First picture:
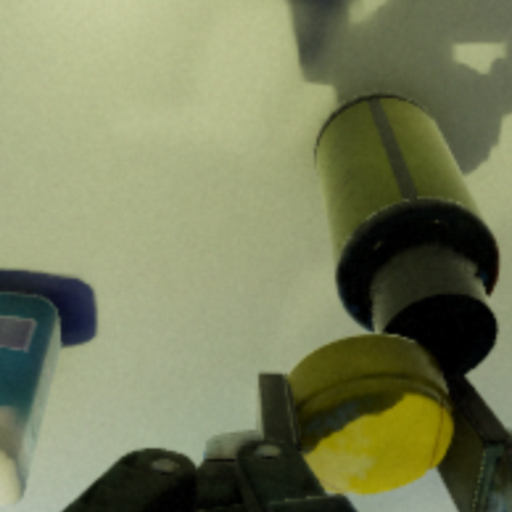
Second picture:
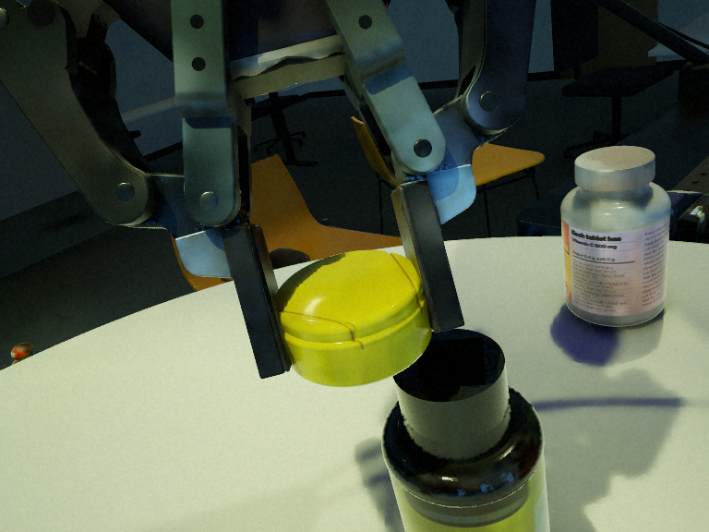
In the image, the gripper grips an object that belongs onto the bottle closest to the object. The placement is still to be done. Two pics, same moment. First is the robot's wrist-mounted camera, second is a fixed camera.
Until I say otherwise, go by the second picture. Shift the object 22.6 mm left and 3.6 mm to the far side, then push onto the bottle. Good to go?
Not yet. That move goes the wrong way. Move the object 22.6 mm right and 3.6 mm to the far side. Then slide it straight on.

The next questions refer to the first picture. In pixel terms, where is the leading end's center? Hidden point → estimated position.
[361, 393]

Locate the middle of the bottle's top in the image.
[439, 341]

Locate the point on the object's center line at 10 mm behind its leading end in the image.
[367, 425]

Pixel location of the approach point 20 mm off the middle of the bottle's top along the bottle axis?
[455, 397]

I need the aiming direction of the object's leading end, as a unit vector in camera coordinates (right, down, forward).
[0.01, -0.62, 0.78]

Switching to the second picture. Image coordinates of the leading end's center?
[358, 337]

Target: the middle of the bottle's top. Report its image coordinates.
[446, 361]

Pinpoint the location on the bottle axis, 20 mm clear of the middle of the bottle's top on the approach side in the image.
[436, 304]

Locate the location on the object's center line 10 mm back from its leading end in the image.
[351, 307]

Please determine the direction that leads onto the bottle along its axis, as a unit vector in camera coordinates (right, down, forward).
[0.22, 0.86, 0.45]

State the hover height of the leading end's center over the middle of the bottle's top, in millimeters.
17.2

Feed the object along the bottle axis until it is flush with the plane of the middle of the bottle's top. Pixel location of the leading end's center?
[371, 385]

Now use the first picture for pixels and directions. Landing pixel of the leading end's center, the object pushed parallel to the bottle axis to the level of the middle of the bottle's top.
[354, 344]

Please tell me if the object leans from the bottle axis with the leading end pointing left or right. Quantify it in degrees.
0.8° left
